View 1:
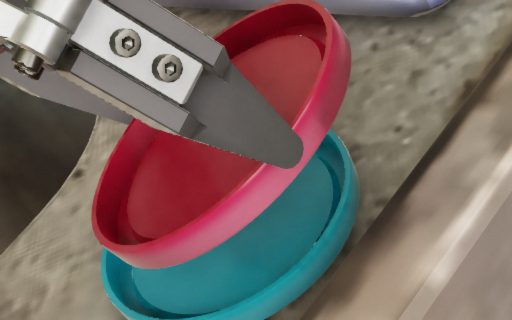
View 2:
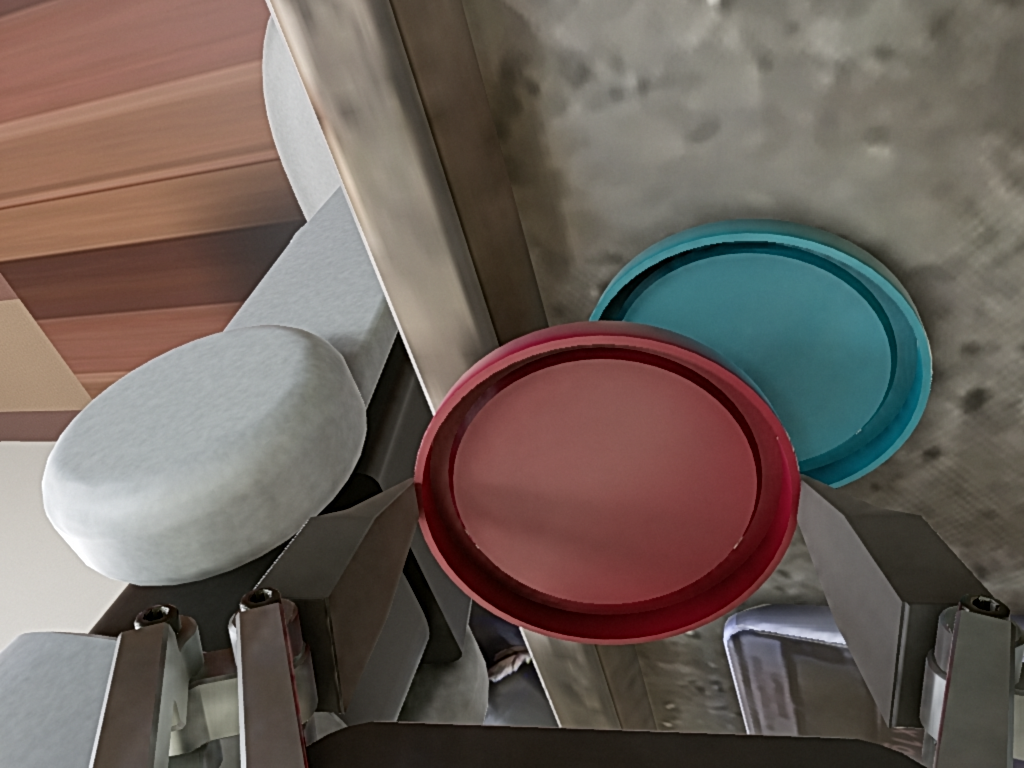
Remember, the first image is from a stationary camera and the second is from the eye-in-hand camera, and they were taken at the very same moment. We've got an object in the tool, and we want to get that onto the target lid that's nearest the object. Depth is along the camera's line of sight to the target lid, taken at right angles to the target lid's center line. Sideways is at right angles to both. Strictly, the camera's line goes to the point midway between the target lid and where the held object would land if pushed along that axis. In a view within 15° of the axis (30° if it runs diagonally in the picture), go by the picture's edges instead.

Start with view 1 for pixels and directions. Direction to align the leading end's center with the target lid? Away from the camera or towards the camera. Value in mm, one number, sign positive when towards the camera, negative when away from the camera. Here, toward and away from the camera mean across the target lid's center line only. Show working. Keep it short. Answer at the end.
View 1: leading end at [229, 141], target lid at [221, 212]
View 2: leading end at [601, 484], target lid at [743, 384]
Let g be the gap along the axis, d the offset away from view 1's camera, and s the offset to the right in view 1
s ≈ 12.4 mm
In view 1 it looks 13.8 mm out along the axis: 0.81 g + 0.59 d - 0.01 s = 13.8
In view 2 it looks -28.1 mm across the axis (right is positive): 0.95 d - 0.32 s = -28.1
Solving: g = 35.7 mm, d = -25.4 mm
=> -25.4
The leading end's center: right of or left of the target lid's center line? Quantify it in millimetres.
12.4 mm right
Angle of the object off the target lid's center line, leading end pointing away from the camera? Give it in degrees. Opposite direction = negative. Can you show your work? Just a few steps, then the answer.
Leading end at [229, 141]
10 mm back along its center line: [203, 116]
If it were straight, that would be at [211, 113]
The difference has a component of 3.0 px away from the camera
At about 2.11 px/mm, that's 3.0 / 2.11 = 1.4 mm
Its rear end leans asin(1.4 / 10) = 8° that way, so its leading end points towards the camera
=> -8
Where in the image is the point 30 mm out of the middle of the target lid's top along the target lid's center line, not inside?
[172, 139]
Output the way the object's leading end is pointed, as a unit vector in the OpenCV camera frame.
[0.65, 0.61, 0.44]
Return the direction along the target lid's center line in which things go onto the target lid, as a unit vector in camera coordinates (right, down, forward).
[0.44, 0.69, 0.57]
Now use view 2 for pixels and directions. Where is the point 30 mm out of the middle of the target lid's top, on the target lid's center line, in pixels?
[735, 469]
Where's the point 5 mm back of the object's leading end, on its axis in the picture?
[601, 497]
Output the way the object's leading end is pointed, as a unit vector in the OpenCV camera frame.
[0.10, -0.48, 0.87]
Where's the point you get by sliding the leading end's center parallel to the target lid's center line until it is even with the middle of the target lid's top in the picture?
[629, 385]
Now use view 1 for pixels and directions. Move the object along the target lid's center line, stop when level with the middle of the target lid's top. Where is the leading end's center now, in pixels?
[288, 233]
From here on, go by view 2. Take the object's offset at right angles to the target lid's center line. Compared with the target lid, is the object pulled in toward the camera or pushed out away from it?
Pushed out
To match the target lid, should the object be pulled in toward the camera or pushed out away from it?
Pulled in
